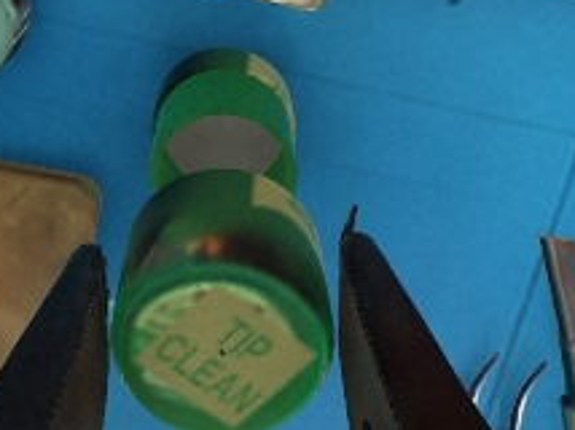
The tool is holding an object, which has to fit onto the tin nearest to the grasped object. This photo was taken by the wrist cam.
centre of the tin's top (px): [223, 175]
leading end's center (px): [223, 256]
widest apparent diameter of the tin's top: 150 px
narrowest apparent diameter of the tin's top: 134 px
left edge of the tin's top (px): [147, 174]
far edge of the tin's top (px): [222, 241]
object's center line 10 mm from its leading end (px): [222, 309]
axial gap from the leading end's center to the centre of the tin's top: 15 mm
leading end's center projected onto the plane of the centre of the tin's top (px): [224, 191]
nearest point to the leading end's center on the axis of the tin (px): [222, 238]
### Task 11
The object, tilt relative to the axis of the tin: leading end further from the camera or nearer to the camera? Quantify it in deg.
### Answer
1° further
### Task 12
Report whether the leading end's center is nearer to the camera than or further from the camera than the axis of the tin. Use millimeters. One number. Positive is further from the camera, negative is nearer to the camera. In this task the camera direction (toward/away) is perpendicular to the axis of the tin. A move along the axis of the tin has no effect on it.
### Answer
3
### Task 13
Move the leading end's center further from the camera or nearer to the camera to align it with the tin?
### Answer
nearer
